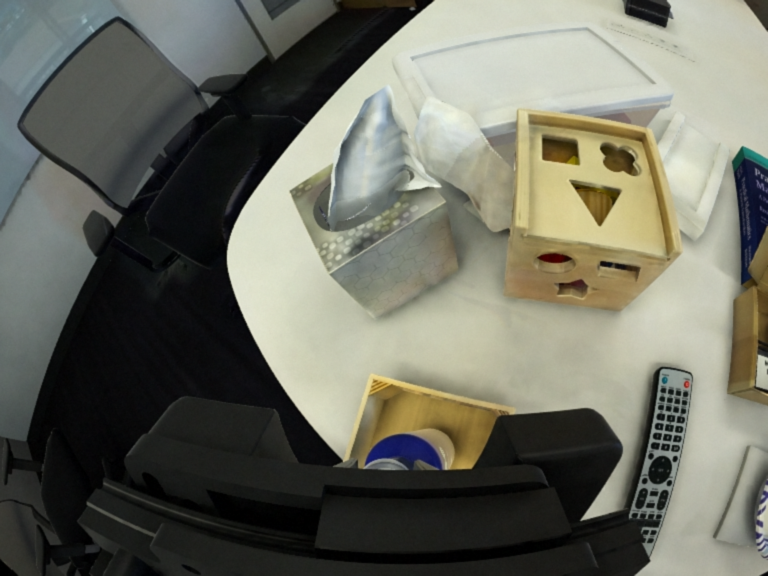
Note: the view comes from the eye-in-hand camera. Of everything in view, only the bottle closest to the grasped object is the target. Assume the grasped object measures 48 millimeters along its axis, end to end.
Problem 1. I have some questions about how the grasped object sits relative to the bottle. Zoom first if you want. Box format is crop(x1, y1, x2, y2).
crop(350, 420, 450, 520)
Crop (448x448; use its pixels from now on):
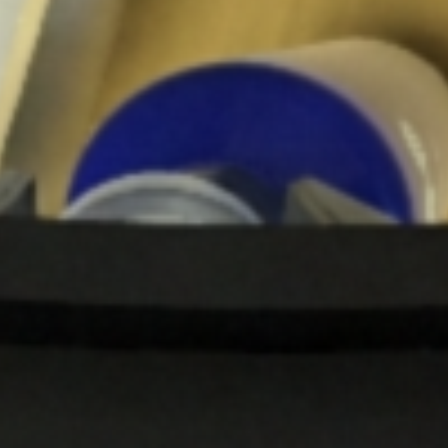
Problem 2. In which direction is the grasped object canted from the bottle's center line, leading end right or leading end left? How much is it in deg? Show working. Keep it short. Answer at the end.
Leading end at (158, 292)
10 mm back along its center line: (159, 308)
If it were straight, that would be at (135, 308)
The difference has a component of 23.2 px right
At about 9.03 px/mm, that's 23.2 / 9.03 = 2.6 mm
Its back end leans asin(2.6 / 10) = 15° that way, so its leading end points left
Answer: Left, 15°
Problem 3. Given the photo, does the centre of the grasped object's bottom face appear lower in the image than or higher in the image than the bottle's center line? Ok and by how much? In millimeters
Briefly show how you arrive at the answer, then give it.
Leading end at (158, 292), bottle at (193, 263)
Gap along the axis ≈ 17.6 mm
Pushed straight on, it lands at (194, 267)
Its miss has a component of 4.5 px down in the image
Scale that way ≈ 7.52 px/mm
Offset = 4.5 / 7.52 = 0.6 mm
Answer: Lower, 0.6 mm
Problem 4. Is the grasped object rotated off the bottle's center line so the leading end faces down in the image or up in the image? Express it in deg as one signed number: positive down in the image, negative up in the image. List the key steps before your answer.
Leading end at (158, 292)
10 mm back along its center line: (159, 308)
If it were straight, that would be at (135, 308)
The difference has a component of 0.9 px up in the image
At about 8.63 px/mm, that's 0.9 / 8.63 = 0.1 mm
Its back end leans asin(0.1 / 10) = 1° that way, so its leading end points down in the image
Answer: 1
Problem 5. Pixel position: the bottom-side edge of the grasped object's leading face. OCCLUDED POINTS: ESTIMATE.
(158, 409)
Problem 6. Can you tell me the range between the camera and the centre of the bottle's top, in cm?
19.8 cm
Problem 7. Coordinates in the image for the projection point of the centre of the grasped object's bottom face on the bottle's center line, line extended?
(157, 287)
